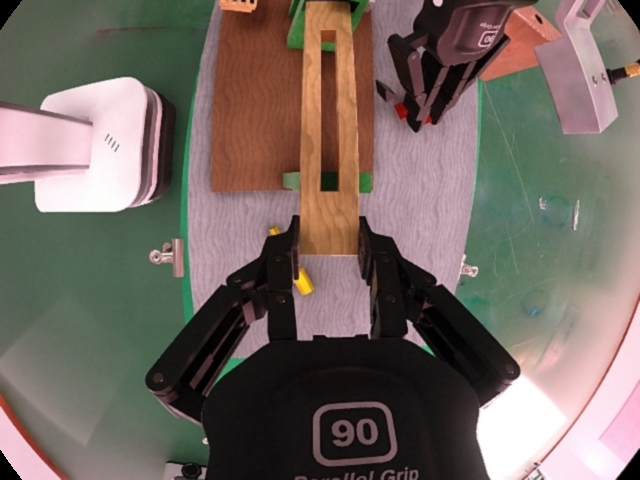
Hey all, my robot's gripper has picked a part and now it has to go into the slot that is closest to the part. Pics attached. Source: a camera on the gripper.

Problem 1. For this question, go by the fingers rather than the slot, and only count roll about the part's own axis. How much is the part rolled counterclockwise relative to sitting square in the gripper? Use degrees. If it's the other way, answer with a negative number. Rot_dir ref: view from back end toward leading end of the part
2.3
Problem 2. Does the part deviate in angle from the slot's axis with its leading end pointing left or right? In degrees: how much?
1.1° left
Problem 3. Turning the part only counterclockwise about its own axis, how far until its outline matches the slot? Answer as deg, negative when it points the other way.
-12.0
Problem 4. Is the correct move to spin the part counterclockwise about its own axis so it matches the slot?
No
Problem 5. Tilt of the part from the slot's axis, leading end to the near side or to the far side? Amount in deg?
12.7° to the far side
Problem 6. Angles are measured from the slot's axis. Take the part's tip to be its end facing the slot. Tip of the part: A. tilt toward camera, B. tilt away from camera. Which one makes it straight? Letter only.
A
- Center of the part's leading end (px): (327, 7)
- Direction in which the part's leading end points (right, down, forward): [0.00, -1.00, -0.02]
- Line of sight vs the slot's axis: 52.4°
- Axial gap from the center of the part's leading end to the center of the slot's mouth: 2.1 mm
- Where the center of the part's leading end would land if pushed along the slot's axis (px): (327, 5)
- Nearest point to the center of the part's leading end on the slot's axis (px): (335, 6)
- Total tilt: 12.7°
